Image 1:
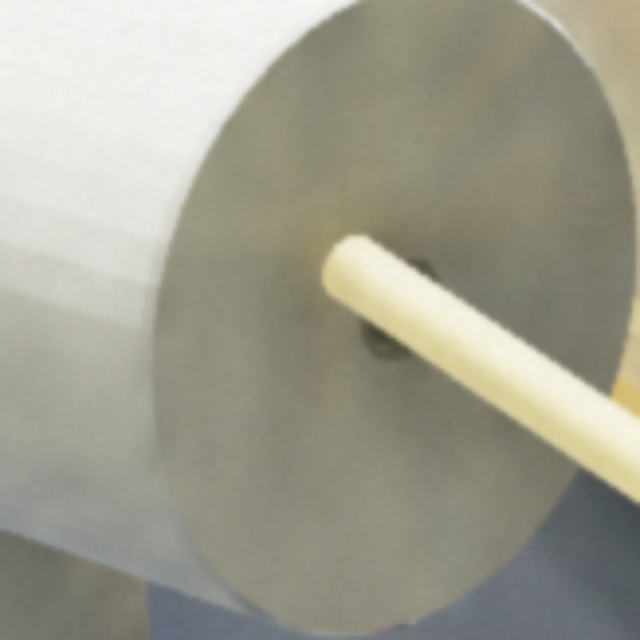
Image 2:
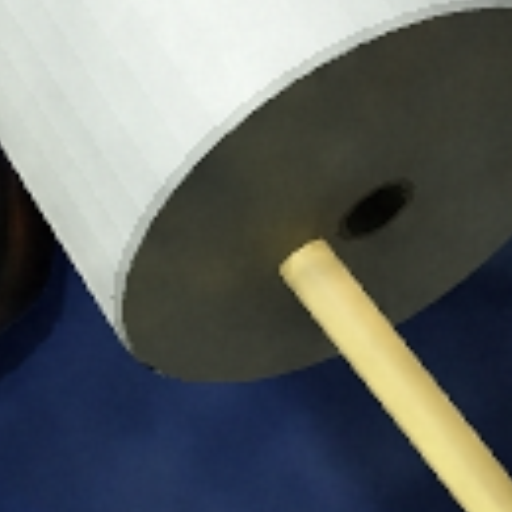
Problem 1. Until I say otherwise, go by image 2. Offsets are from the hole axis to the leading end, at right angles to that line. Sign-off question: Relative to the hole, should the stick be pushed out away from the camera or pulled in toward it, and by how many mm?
Out away from the camera, 3 mm

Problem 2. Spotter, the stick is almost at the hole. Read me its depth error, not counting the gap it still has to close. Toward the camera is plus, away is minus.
+3 mm

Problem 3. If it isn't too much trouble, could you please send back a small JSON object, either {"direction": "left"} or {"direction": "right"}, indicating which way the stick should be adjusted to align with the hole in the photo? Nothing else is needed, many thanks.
{"direction": "right"}

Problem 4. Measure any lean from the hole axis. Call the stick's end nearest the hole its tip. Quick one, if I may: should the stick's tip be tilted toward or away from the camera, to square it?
Away

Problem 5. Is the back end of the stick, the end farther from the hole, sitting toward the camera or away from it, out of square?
Away from it

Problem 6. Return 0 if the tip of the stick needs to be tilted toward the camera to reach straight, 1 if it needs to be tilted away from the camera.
1

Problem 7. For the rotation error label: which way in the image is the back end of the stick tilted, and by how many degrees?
Right, 3.7°

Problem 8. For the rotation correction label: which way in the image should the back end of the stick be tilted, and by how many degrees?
Left, 3.7°
